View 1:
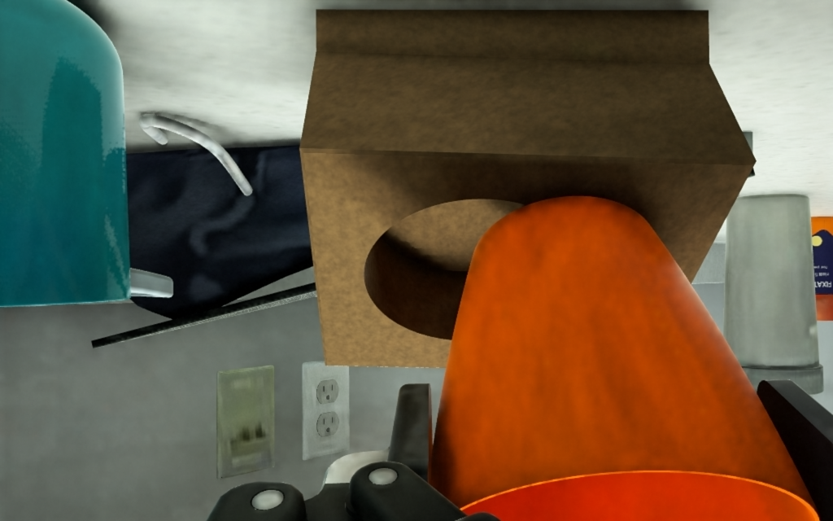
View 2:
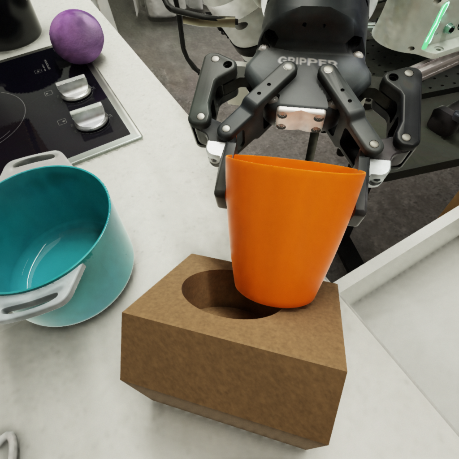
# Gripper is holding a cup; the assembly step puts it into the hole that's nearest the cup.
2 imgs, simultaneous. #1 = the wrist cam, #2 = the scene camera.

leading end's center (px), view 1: (562, 259)
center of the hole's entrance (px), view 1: (473, 278)
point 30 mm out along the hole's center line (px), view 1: (480, 366)
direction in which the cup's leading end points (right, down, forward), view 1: [0.01, -0.75, 0.66]
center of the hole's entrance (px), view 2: (233, 290)
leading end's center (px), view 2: (274, 288)
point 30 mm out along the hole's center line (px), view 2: (239, 245)
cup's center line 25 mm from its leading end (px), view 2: (279, 251)
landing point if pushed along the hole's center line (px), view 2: (273, 291)
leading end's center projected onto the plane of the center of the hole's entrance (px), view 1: (561, 254)
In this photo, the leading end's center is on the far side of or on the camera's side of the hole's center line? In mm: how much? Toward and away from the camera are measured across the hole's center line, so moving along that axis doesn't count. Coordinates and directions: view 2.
9 mm to the far side
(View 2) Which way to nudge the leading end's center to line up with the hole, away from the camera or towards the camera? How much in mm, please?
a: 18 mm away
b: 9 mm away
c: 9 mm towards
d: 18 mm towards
c
